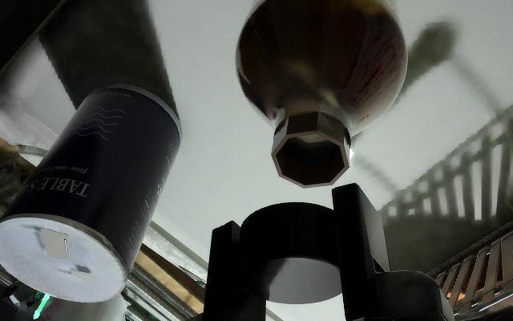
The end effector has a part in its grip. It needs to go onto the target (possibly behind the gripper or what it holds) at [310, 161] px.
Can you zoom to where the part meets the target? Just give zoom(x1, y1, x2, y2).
zoom(190, 30, 450, 290)
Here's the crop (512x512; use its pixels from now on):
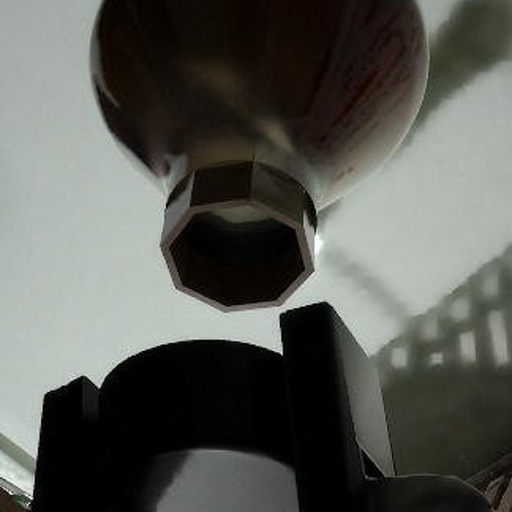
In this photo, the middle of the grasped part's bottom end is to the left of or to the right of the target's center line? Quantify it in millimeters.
left, 2 mm
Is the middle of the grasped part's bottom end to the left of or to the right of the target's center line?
left
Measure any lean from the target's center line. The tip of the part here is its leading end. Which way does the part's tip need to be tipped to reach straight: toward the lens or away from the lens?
Away from the lens, by 9°.
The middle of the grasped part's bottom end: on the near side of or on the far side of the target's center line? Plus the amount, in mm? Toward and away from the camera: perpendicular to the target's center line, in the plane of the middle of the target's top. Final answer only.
far side, 2 mm
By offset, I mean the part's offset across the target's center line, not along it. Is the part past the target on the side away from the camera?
Yes
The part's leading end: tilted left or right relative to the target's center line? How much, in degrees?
left, 7°
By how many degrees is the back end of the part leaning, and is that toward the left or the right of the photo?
7°, toward the right.
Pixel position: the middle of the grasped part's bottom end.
(206,398)
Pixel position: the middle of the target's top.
(236,258)
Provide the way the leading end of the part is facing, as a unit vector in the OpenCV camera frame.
[0.03, -0.77, 0.63]
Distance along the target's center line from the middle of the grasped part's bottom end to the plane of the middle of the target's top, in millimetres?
28 mm
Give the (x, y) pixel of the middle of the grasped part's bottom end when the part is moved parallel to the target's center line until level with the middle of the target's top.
(220,268)
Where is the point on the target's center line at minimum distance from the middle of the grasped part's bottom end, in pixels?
(224,389)
